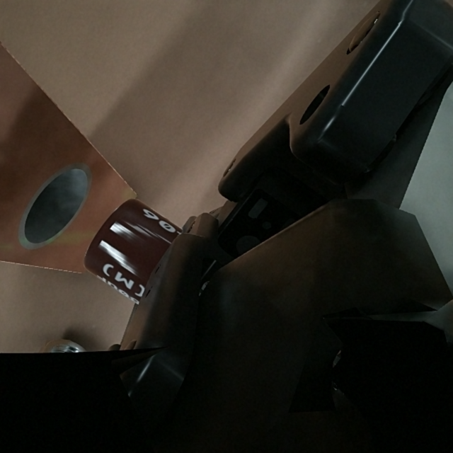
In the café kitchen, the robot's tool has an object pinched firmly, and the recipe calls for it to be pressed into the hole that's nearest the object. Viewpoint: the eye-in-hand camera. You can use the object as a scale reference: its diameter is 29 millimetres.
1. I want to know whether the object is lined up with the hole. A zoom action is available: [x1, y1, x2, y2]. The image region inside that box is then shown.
[0, 80, 240, 320]
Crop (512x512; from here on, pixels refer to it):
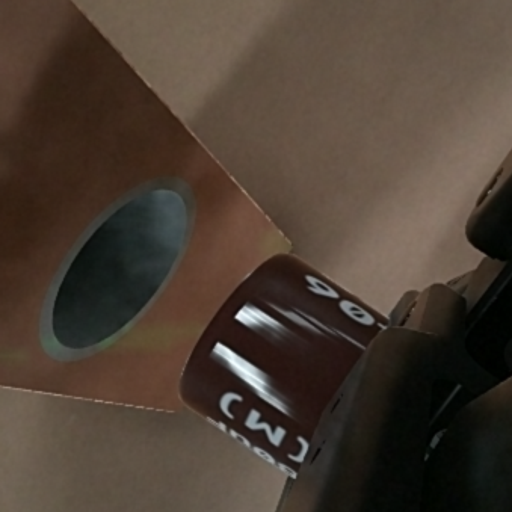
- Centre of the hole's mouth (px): (124, 270)
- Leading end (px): (234, 324)
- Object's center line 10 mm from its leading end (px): (286, 359)
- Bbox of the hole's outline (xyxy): [52, 189, 186, 348]
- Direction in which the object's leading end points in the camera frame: [-0.83, -0.56, 0.01]
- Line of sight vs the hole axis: 65°
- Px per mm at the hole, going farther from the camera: 2.8
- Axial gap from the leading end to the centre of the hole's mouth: 20.9 mm
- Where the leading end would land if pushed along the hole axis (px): (127, 255)
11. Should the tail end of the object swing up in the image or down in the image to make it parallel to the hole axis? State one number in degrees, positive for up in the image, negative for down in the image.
+1
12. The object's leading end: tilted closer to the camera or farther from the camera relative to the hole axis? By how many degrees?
5° closer
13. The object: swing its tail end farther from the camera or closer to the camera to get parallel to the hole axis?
Closer
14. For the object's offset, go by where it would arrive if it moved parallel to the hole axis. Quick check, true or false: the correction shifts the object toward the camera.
False
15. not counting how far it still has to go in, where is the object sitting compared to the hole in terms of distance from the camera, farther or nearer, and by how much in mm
nearer, 2.1 mm
